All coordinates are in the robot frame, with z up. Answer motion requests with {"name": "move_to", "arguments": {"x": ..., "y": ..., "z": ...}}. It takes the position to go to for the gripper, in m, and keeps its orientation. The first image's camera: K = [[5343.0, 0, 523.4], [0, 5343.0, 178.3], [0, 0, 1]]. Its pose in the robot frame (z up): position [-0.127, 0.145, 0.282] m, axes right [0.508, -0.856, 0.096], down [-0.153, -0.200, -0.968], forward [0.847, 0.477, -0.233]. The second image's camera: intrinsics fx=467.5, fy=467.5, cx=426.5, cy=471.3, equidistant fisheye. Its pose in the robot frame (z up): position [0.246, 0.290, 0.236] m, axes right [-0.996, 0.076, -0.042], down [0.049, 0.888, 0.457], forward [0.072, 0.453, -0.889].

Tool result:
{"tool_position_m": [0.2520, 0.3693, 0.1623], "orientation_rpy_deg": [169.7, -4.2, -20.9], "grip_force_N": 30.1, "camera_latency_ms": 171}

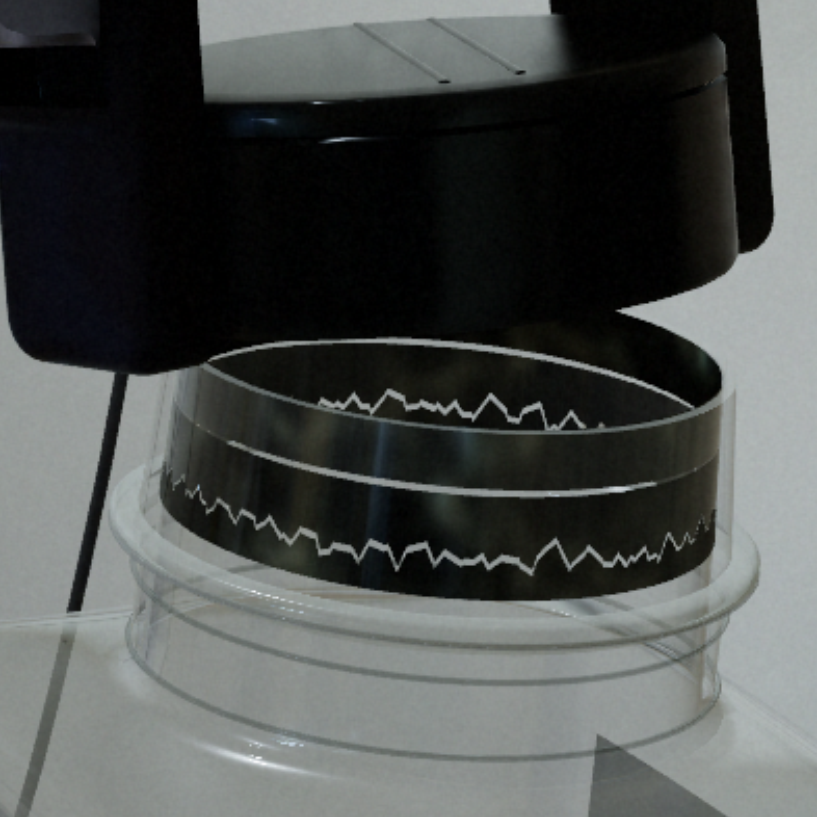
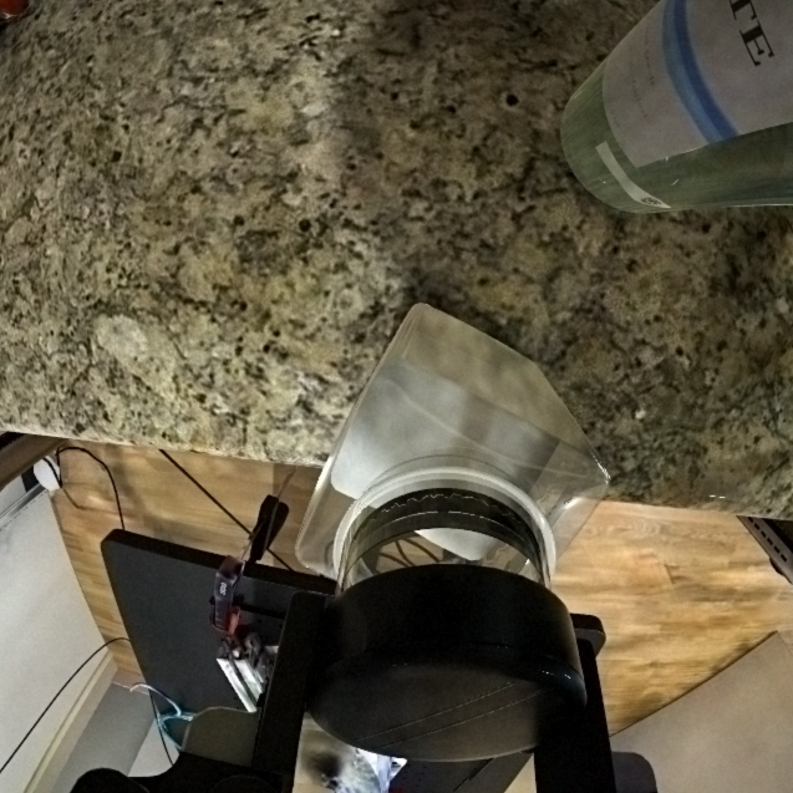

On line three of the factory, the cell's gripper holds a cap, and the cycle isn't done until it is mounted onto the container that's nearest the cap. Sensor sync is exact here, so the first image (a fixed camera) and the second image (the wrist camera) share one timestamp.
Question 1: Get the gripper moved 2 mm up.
{"name": "move_to", "arguments": {"x": 0.2520, "y": 0.3693, "z": 0.1643}}
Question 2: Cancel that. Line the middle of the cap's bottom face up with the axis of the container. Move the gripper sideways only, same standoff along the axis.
{"name": "move_to", "arguments": {"x": 0.2524, "y": 0.3653, "z": 0.1623}}
